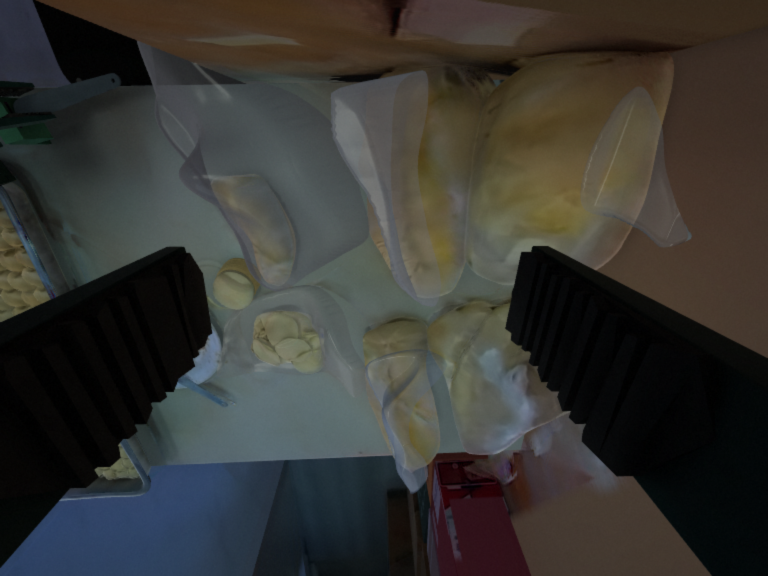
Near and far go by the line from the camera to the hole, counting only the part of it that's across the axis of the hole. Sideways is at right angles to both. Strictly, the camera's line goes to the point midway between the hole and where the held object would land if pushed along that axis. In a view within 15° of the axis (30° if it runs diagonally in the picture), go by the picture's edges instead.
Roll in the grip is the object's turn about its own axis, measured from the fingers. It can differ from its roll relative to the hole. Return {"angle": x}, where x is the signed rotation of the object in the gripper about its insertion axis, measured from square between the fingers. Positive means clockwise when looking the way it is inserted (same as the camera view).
{"angle": 7}

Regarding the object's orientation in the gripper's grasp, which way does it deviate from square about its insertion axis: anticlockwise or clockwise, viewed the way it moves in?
Clockwise

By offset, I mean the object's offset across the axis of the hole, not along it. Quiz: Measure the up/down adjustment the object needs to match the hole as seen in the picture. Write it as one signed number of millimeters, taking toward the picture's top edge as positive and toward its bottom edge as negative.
-1.6 mm

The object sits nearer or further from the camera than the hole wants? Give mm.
Further, 5.4 mm.

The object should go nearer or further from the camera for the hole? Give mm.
Nearer, 5.4 mm.
